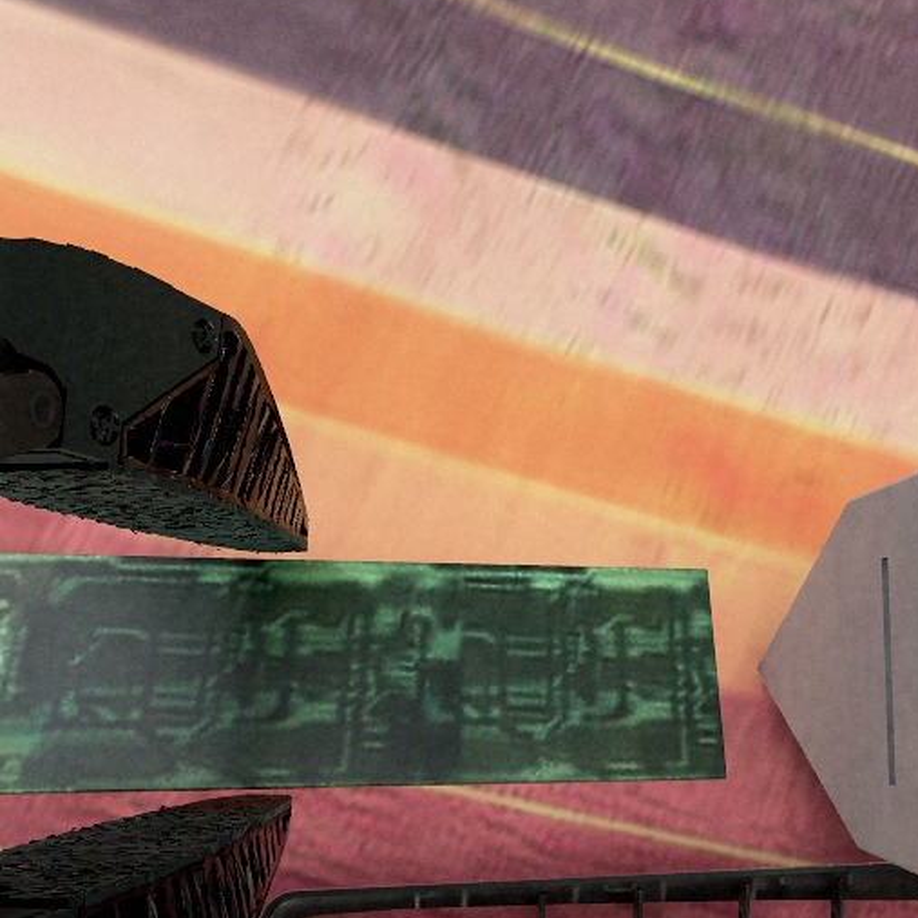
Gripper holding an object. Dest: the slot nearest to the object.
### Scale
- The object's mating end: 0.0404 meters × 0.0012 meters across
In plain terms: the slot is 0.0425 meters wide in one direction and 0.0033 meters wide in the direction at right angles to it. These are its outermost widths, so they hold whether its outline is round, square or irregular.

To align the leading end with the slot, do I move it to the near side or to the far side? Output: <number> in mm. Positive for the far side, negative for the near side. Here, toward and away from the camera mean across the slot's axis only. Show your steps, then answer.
Leading end at (716, 669), slot at (888, 670)
Gap along the axis ≈ 32.6 mm
Pushed straight in, it lands at (883, 668)
Its miss has a component of 4.9 px to the far side
Scale that way ≈ 1.98 px/mm
Offset = 4.9 / 1.98 = 2.5 mm
=> -2.5
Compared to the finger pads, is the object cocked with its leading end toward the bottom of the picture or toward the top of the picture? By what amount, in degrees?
0°
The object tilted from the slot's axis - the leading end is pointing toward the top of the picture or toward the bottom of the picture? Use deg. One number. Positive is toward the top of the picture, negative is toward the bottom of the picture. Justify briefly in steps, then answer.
Leading end at (716, 669)
50 mm back along its center line: (438, 669)
If it were straight, that would be at (438, 671)
The difference has a component of 1.7 px toward the top of the picture
At about 5.83 px/mm, that's 1.7 / 5.83 = 0.3 mm
Its rear end leans asin(0.3 / 50) = 0° that way
=> 0
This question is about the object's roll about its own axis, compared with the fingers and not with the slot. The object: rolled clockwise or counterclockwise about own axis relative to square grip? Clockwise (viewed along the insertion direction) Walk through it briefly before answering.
Across its leading end, its midline runs from (707, 569) to (726, 778)
Square in the fingers, that would run from (716, 559) to (716, 782)
So it's rolled about 21° counterclockwise
=> Counterclockwise
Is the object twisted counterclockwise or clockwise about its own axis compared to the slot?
Counterclockwise
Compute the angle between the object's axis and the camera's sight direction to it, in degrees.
76
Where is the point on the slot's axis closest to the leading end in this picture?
(719, 671)
